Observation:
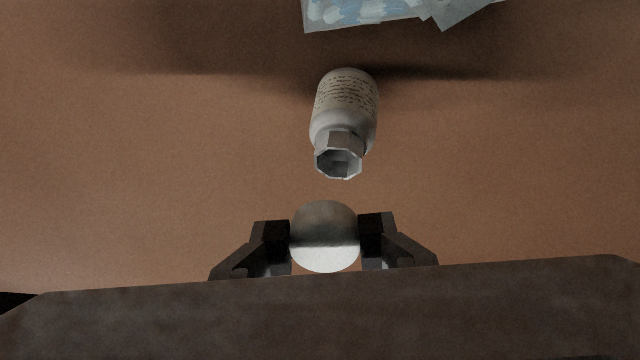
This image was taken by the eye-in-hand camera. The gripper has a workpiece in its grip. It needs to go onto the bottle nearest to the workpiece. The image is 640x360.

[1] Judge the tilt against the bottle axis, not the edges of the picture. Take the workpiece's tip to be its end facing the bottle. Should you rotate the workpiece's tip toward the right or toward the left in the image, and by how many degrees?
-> Toward the right, 5°
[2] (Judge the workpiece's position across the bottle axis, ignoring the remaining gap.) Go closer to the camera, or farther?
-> Closer.
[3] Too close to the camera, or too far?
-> Too far.
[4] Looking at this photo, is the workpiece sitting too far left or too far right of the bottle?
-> It's sitting too far left.
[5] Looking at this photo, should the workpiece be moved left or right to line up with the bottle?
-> It should be moved right.
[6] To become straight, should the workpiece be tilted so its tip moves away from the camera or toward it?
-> It should be tilted so its tip moves toward the camera.
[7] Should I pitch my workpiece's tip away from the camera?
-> No.
